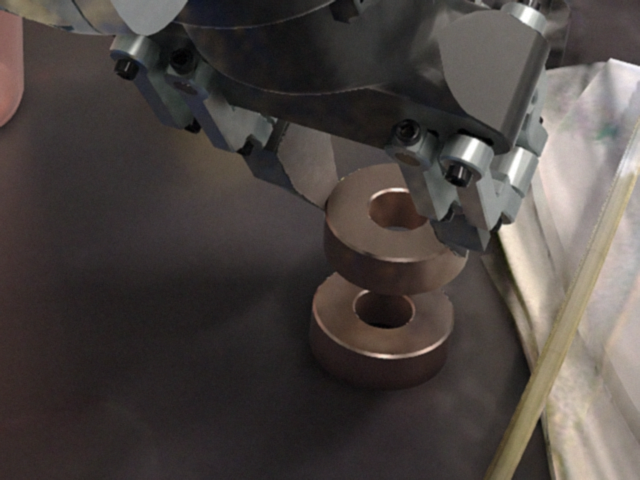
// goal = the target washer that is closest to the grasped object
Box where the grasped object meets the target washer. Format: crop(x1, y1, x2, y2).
crop(250, 110, 490, 350)
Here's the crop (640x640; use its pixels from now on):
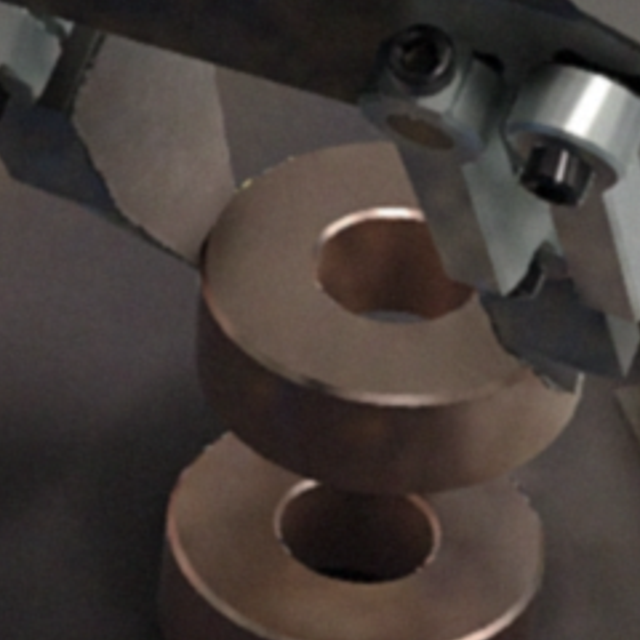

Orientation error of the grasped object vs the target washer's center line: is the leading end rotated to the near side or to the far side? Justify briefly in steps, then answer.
Leading end at [388, 364]
10 mm back along its center line: [394, 291]
If it were straight, that would be at [400, 288]
The difference has a component of 3.9 px to the near side
At about 6.1 px/mm, that's 3.9 / 6.1 = 0.6 mm
Its back end leans asin(0.6 / 10) = 3° that way, so its leading end points to the far side
Final answer: Far side

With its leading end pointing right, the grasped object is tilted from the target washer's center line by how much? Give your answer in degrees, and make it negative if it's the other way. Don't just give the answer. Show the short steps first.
Leading end at [388, 364]
10 mm back along its center line: [394, 291]
If it were straight, that would be at [400, 288]
The difference has a component of 4.9 px left
At about 9.91 px/mm, that's 4.9 / 9.91 = 0.5 mm
Its back end leans asin(0.5 / 10) = 3° that way, so its leading end points right
Final answer: 3

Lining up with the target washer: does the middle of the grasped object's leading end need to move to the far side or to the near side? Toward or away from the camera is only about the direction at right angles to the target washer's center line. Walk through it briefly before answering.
Leading end at [388, 364], target washer at [357, 527]
Gap along the axis ≈ 19.8 mm
Pushed straight on, it lands at [367, 509]
Its miss has a component of 19.1 px to the far side
Scale that way ≈ 6.25 px/mm
Offset = 19.1 / 6.25 = 3.1 mm
Final answer: Near side
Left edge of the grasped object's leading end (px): [196, 342]
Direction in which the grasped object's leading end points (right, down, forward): [-0.03, 0.74, 0.68]
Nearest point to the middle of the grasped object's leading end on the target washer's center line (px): [378, 381]
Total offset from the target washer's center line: 3.1 mm
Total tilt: 5 deg
